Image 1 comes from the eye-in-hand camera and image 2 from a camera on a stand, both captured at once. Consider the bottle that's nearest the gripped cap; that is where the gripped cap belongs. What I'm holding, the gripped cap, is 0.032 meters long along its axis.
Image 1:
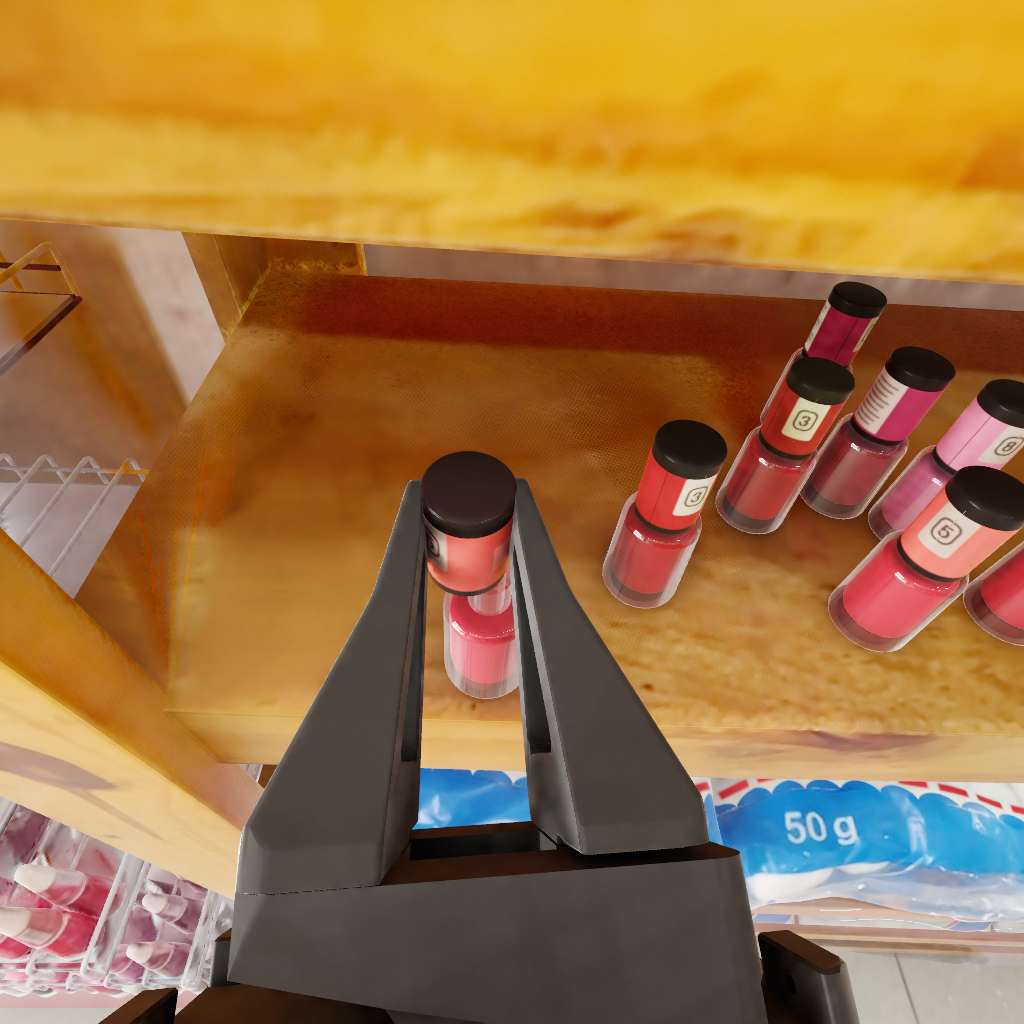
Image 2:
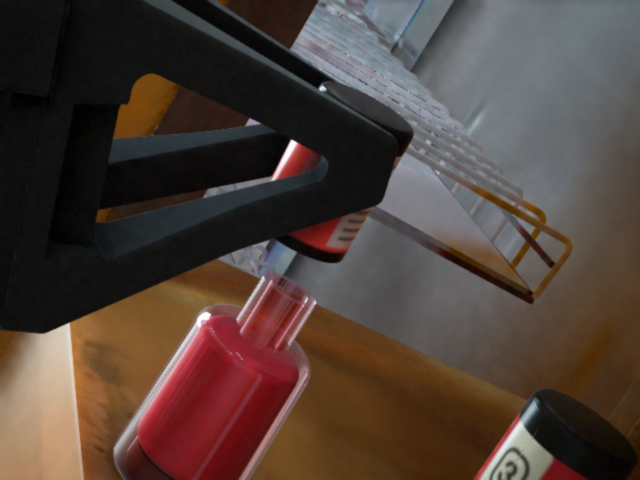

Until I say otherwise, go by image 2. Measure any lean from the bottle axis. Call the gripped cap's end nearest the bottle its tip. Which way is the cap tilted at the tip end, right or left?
Right
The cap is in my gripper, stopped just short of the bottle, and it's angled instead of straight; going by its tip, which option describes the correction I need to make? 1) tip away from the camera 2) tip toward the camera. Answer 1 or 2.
2
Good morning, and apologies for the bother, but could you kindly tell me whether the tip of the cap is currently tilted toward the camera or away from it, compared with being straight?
Away
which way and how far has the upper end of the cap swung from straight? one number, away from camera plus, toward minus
-2.6°
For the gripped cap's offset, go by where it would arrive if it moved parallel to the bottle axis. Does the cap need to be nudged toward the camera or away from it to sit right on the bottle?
Toward it
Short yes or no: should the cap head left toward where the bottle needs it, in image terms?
No
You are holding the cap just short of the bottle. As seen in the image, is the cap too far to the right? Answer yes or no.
No
